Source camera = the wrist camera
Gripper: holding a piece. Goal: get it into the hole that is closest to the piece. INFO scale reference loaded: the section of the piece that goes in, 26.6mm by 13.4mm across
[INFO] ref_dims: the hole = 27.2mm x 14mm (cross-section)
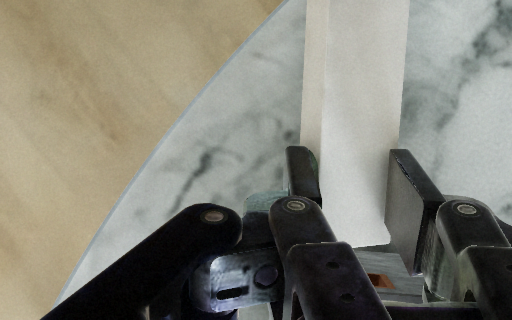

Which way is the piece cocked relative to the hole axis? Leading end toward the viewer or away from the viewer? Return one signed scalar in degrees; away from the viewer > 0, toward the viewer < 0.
6
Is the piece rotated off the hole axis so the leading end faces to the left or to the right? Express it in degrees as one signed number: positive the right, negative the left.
1
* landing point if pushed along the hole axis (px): (338, 283)
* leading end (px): (342, 241)
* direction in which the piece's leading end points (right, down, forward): [-0.04, 0.98, 0.17]
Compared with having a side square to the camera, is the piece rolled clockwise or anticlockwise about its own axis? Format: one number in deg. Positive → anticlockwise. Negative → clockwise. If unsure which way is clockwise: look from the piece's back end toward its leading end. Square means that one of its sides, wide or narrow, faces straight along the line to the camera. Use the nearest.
32
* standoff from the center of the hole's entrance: 13.1 mm
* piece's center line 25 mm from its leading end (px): (347, 162)
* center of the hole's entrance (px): (341, 277)
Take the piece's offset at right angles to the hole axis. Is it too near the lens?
Yes
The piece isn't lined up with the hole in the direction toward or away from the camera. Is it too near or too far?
Too near
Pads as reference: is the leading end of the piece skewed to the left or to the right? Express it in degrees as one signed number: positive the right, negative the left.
0
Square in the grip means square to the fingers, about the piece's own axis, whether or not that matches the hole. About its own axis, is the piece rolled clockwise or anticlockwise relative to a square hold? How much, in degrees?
21 degrees anticlockwise
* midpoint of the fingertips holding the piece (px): (345, 176)
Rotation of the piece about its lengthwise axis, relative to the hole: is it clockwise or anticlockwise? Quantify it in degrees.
25 degrees anticlockwise
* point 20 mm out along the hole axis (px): (346, 216)
